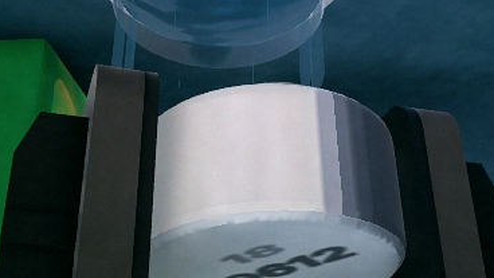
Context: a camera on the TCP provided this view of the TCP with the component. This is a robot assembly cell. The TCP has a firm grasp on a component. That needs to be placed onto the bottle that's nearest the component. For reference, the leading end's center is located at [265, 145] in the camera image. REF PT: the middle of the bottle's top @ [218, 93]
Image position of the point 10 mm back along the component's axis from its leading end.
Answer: [268, 222]
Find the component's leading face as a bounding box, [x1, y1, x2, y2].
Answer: [138, 77, 391, 198]
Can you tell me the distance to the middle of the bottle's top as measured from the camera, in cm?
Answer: 9.3 cm
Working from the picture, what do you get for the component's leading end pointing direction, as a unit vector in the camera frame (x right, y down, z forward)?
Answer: [-0.05, -0.84, 0.54]
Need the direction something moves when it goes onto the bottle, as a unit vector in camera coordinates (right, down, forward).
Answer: [-0.04, -0.84, 0.54]
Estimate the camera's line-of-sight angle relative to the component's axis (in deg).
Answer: 62
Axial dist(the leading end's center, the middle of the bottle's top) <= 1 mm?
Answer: no
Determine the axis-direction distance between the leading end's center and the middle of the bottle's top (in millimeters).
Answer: 2.9
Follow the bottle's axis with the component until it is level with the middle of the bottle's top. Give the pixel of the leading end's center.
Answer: [265, 125]
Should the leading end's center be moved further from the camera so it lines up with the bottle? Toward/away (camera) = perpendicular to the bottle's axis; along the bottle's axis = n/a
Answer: no
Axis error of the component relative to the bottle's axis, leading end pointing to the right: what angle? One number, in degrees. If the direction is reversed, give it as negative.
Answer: -1
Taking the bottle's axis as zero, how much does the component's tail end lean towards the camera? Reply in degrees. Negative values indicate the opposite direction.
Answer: 0
